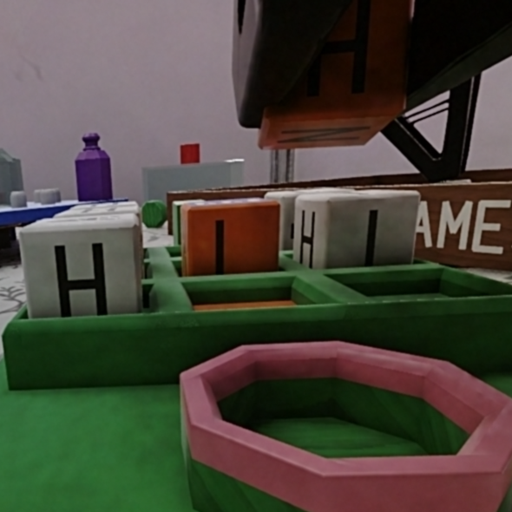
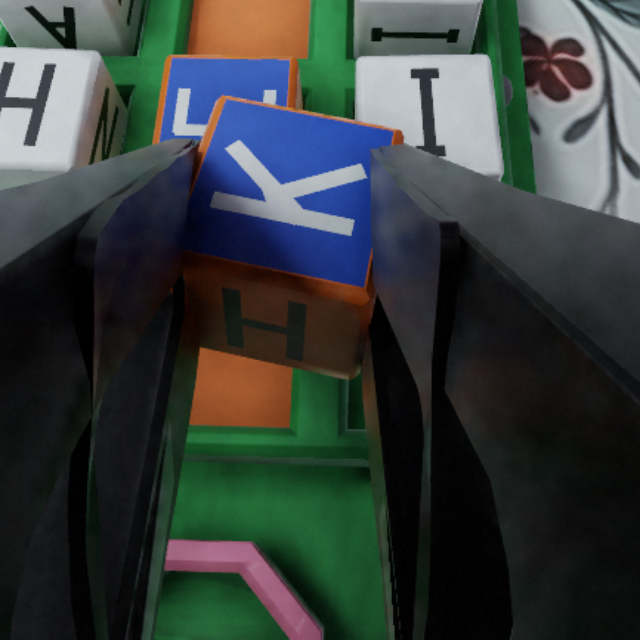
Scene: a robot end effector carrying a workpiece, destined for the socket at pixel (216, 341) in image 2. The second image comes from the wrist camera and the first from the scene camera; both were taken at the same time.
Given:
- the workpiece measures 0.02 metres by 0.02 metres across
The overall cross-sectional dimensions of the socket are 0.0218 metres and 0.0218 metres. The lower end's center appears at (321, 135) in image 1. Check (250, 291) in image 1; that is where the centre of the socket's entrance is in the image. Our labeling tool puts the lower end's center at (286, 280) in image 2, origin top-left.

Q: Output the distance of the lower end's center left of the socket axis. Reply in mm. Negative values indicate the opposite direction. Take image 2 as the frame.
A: -11.6
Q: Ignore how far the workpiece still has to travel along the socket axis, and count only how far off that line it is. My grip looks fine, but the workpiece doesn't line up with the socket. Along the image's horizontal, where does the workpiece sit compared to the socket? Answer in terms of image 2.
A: To the right of it.
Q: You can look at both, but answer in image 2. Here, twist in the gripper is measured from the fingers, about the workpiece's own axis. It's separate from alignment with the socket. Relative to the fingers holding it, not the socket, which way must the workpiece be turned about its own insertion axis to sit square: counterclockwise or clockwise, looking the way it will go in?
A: Counterclockwise
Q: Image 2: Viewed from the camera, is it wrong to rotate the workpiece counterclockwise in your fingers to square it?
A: No
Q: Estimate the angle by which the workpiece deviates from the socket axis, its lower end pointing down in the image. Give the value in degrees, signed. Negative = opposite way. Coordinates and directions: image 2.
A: 10
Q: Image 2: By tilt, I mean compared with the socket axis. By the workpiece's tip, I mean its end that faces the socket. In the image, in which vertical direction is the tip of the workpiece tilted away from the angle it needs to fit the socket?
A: Down
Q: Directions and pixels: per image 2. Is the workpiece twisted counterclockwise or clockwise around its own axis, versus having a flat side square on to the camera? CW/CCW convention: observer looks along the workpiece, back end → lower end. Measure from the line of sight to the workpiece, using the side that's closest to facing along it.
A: Clockwise
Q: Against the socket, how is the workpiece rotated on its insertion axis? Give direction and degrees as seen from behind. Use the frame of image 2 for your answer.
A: Clockwise 10°
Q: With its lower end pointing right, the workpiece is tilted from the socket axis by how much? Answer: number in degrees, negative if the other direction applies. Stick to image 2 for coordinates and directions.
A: -4
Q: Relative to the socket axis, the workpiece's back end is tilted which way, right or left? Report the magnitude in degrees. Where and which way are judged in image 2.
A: Right, 4°
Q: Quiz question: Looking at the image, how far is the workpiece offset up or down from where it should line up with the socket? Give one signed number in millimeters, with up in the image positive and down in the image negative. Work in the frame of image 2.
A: +0.8 mm
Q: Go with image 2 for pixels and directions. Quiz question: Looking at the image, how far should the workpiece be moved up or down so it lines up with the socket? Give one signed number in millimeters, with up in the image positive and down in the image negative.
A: -0.8 mm
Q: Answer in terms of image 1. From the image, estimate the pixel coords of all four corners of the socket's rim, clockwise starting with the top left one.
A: (181, 282), (295, 276), (340, 302), (194, 310)
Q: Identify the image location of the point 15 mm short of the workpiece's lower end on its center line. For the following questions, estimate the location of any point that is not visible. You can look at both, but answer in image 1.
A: (327, 41)
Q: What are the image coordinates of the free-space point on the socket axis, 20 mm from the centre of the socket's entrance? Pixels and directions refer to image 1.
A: (252, 179)
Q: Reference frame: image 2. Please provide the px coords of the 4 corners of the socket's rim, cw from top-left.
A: (145, 258), (302, 261), (295, 433), (121, 428)
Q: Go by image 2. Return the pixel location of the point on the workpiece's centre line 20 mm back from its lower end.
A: (289, 185)
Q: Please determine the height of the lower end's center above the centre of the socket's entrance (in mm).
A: 26.4 mm
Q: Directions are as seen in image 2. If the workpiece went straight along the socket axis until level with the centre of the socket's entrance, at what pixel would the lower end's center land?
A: (298, 335)
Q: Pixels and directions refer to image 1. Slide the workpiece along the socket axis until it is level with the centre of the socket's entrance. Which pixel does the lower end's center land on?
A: (312, 286)
